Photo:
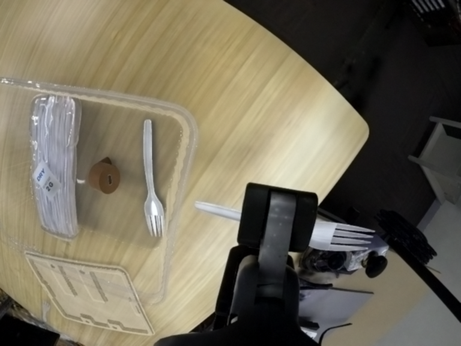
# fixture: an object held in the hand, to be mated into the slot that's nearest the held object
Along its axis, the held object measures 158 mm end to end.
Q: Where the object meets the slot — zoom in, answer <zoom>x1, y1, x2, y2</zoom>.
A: <zoom>60, 90, 240, 270</zoom>
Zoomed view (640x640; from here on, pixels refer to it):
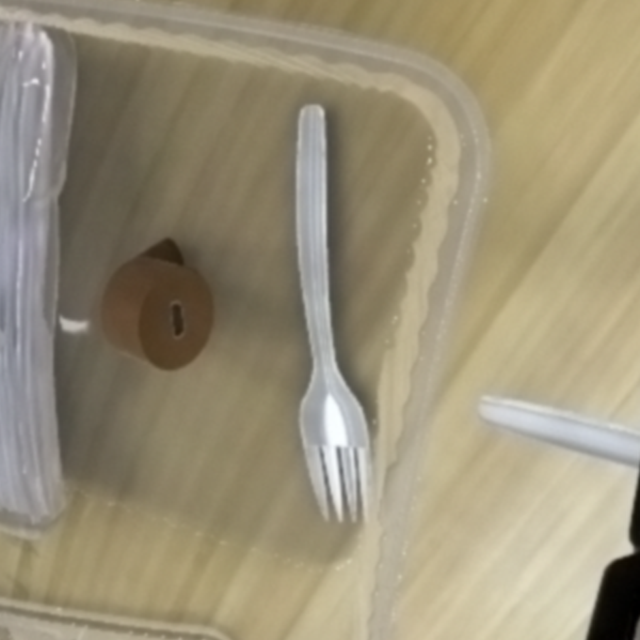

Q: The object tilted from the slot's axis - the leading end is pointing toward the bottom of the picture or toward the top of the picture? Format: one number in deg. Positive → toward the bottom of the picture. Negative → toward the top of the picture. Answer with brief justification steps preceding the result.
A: Leading end at (478, 407)
30 mm back along its center line: (588, 434)
If it were straight, that would be at (588, 436)
The difference has a component of 2.4 px toward the top of the picture
At about 4.13 px/mm, that's 2.4 / 4.13 = 0.6 mm
Its back end leans asin(0.6 / 30) = 1° that way, so its leading end points toward the bottom of the picture
Answer: 1

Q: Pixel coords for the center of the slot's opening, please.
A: (177, 319)

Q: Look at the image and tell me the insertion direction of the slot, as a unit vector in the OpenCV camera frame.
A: [-0.94, -0.18, 0.30]

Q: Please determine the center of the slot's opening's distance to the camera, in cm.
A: 26.6 cm

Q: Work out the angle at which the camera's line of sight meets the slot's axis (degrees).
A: 42

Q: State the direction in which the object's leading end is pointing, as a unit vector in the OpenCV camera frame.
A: [-0.94, -0.16, 0.29]

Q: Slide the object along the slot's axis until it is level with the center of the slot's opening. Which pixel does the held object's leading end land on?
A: (183, 319)
